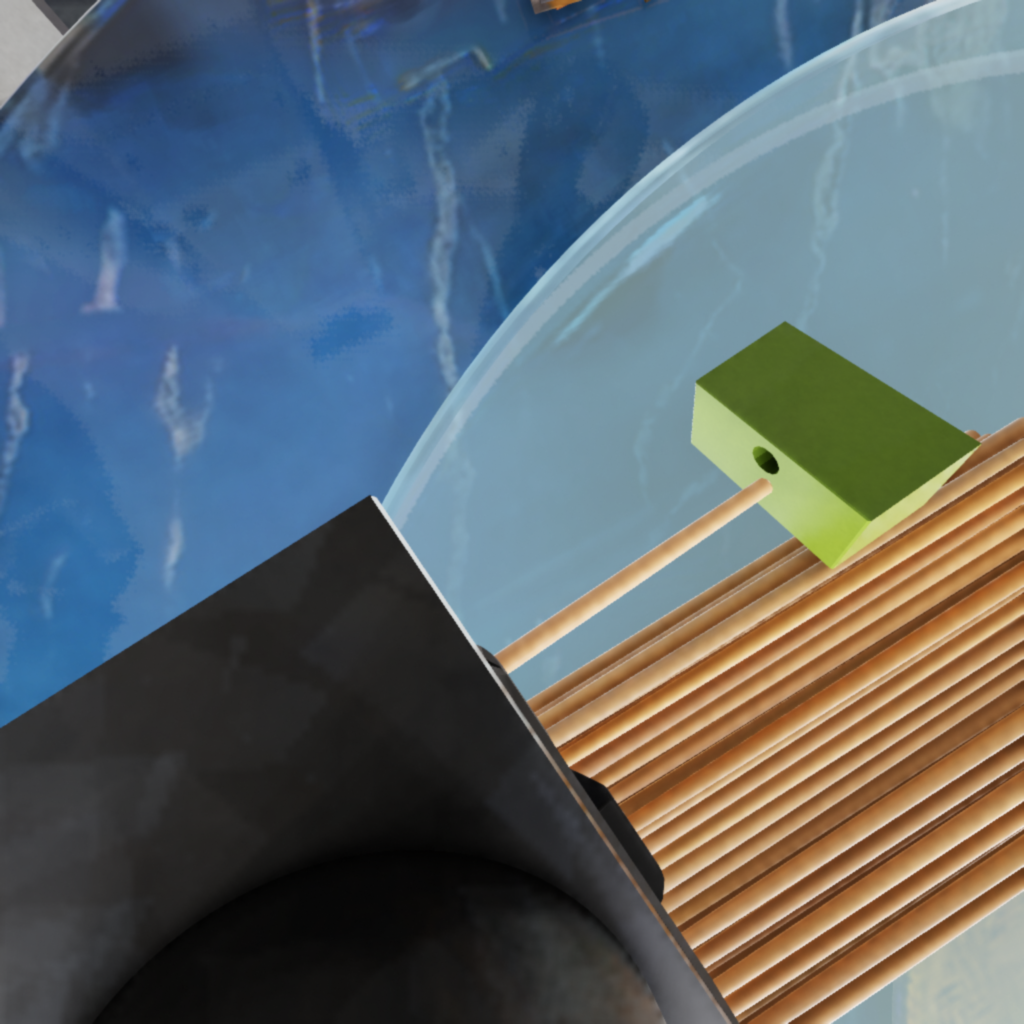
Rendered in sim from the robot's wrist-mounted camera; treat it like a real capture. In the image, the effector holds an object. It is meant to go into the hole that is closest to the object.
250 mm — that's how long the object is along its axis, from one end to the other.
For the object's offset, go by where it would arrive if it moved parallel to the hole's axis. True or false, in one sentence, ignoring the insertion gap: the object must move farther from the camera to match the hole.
True, it must move farther from the camera.
